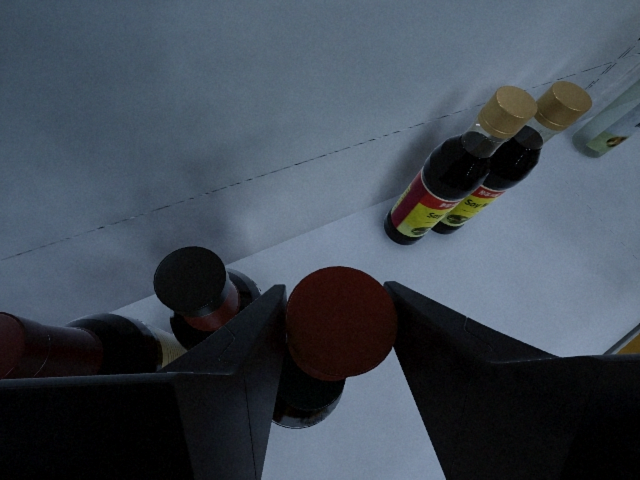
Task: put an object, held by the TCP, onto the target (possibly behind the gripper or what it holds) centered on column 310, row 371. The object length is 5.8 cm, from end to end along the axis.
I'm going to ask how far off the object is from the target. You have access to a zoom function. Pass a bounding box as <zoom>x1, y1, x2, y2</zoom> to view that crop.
<zoom>240, 240, 450, 450</zoom>
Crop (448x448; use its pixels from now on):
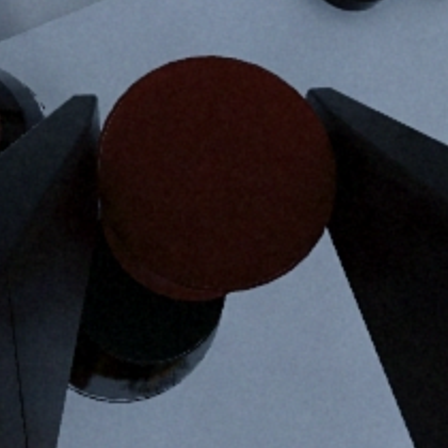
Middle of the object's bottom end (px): [190, 206]
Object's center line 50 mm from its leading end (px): [216, 176]
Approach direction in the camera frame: [-0.14, 0.41, 0.90]
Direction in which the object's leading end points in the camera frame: [-0.04, 0.38, 0.92]
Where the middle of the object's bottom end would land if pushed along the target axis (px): [186, 209]
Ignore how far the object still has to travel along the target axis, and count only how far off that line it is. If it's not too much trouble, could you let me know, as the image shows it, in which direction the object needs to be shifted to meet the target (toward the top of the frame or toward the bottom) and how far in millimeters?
Toward the bottom of the frame, 14.7 mm
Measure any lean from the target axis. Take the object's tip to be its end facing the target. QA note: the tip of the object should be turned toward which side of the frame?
Left
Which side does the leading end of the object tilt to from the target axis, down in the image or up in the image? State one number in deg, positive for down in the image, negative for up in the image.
-2
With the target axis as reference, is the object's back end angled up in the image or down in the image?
Down
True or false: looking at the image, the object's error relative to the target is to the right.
True
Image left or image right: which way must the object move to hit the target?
Image left
